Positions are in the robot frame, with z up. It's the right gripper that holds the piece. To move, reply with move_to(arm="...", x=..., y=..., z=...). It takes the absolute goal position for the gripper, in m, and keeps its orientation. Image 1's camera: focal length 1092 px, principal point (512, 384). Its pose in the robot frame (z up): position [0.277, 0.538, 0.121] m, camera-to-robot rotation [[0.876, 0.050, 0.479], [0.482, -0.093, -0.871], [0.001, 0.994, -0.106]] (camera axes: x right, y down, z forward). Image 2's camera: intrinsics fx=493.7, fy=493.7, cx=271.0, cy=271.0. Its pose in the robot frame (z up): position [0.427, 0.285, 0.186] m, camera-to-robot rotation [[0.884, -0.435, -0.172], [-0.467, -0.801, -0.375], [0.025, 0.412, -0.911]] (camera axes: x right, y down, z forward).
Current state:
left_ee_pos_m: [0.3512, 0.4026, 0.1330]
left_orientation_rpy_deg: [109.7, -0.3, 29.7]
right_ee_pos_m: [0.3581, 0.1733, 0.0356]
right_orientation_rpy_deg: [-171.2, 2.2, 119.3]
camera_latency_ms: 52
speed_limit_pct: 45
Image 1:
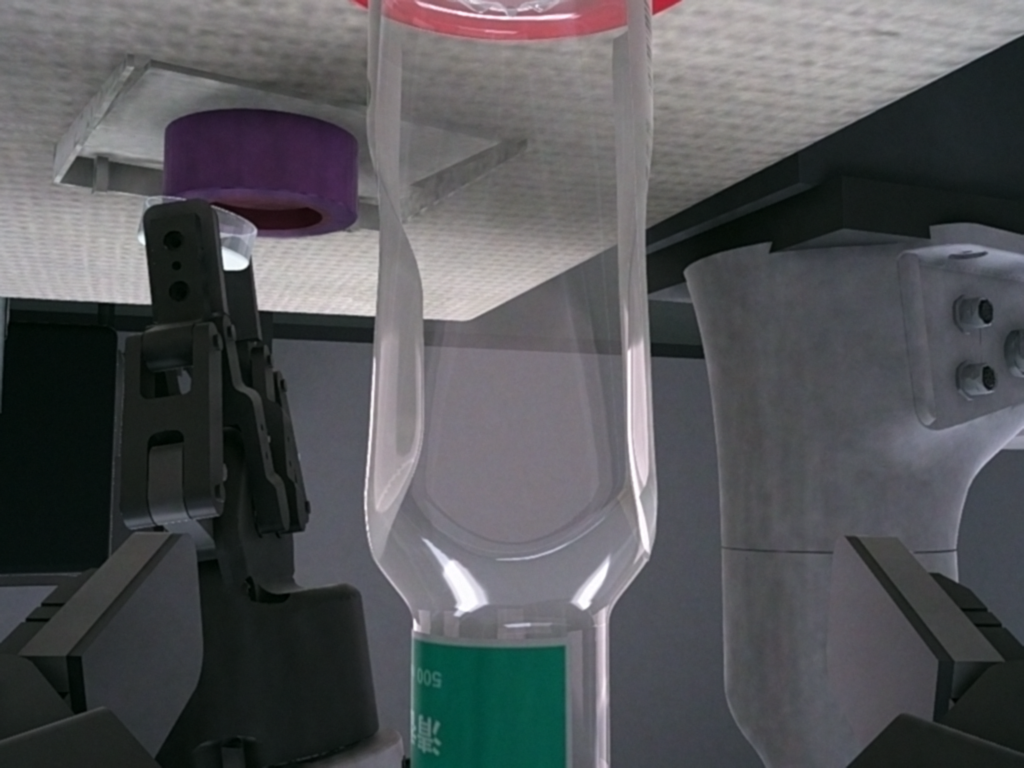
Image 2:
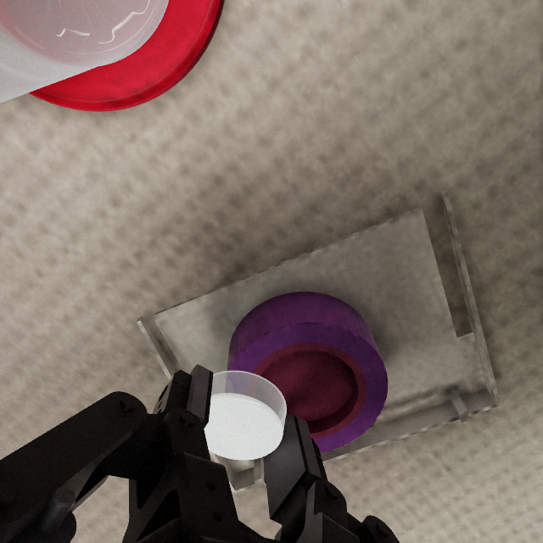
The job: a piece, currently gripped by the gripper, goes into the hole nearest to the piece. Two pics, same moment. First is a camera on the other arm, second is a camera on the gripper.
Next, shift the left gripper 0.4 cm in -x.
move_to(arm="left", x=0.3472, y=0.4026, z=0.1330)
